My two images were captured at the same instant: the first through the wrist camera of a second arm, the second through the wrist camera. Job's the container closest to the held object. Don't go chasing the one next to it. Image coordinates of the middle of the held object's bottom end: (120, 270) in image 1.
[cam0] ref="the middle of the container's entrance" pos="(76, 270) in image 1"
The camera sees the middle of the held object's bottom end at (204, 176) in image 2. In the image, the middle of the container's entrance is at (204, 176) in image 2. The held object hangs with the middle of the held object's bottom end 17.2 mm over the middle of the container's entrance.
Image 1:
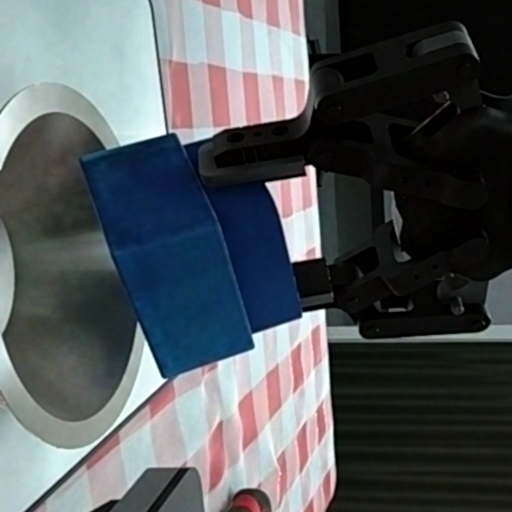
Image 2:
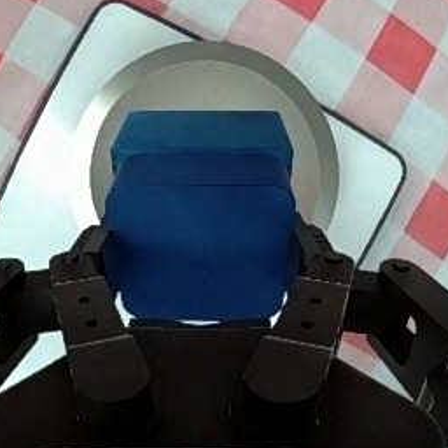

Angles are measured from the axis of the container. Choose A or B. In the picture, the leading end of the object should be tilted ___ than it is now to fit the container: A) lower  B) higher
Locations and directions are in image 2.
A
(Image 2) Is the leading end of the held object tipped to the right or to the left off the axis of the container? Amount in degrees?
1° right
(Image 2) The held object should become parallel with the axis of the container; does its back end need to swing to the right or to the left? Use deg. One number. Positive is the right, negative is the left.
1
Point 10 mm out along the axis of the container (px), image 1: (102, 270)
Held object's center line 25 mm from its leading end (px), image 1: (185, 250)
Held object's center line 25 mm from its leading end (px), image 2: (203, 207)
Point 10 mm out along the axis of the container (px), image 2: (203, 177)
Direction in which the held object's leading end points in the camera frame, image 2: [-0.01, -0.51, 0.86]
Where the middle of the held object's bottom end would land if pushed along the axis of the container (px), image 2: (204, 175)
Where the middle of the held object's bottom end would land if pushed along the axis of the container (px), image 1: (76, 270)
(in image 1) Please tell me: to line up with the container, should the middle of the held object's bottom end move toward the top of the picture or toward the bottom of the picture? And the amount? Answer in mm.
0 mm
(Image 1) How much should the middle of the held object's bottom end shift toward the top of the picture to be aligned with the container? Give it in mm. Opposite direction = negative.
0
